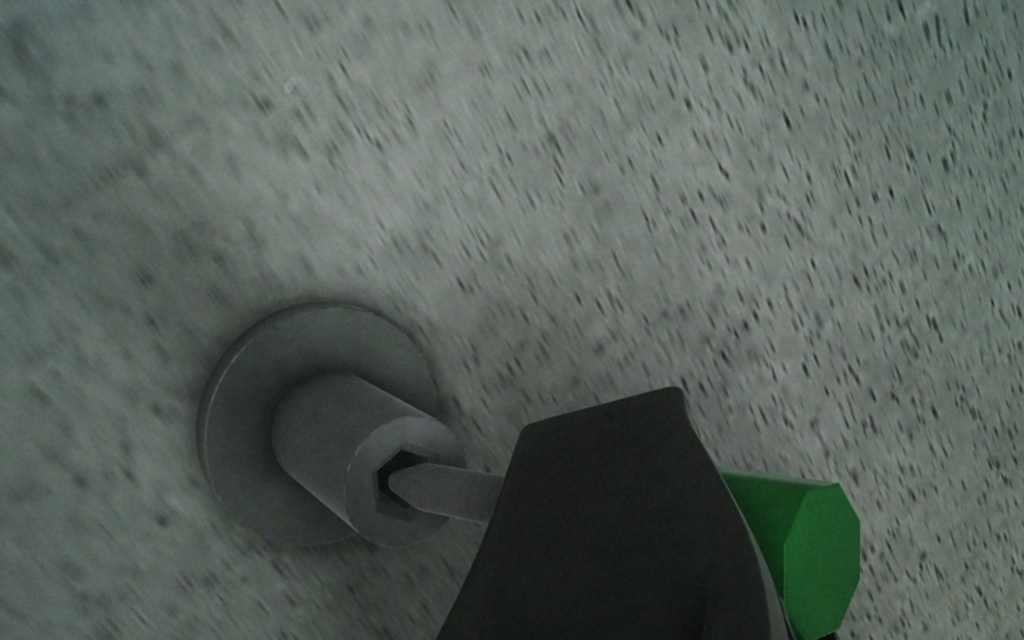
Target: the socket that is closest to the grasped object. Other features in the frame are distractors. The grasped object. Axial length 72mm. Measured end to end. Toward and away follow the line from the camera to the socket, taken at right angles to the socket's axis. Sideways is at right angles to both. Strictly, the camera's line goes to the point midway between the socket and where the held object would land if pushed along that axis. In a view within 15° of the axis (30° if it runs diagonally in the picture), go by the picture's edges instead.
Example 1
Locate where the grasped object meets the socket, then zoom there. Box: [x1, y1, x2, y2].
[190, 320, 510, 640]
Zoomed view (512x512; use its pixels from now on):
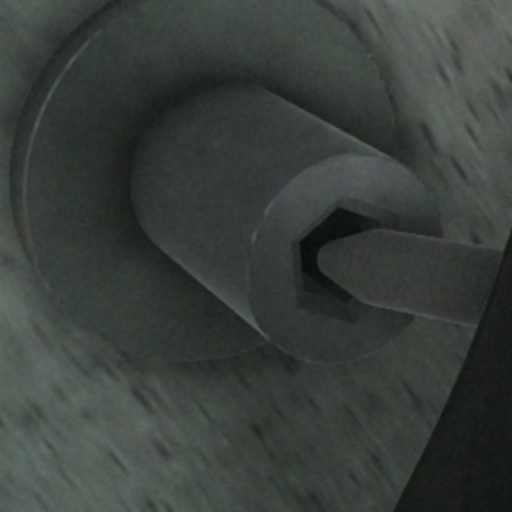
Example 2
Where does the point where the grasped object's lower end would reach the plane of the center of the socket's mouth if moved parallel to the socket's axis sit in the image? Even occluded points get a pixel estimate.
(301, 239)
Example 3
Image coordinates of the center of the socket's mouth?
(349, 260)
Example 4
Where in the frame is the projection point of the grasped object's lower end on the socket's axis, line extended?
(376, 279)
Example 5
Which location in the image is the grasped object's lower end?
(328, 257)
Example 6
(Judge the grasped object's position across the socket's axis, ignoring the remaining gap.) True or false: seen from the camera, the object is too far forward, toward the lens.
True
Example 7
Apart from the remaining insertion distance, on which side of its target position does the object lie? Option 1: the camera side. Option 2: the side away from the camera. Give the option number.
1
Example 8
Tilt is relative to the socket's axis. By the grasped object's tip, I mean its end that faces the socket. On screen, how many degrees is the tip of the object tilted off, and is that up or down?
15°, down
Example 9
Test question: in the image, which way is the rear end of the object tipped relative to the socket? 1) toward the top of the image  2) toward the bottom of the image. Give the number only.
1
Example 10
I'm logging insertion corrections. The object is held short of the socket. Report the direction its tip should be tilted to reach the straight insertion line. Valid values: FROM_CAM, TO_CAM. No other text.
FROM_CAM
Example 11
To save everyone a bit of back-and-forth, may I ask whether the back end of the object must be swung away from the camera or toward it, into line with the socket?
Toward
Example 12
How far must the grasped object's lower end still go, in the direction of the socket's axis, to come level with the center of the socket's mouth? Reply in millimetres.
6.1 mm
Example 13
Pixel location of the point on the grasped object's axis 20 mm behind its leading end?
(472, 284)
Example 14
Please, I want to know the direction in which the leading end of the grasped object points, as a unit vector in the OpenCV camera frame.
[-0.71, -0.01, 0.71]
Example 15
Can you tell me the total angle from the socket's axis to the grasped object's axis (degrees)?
16 degrees
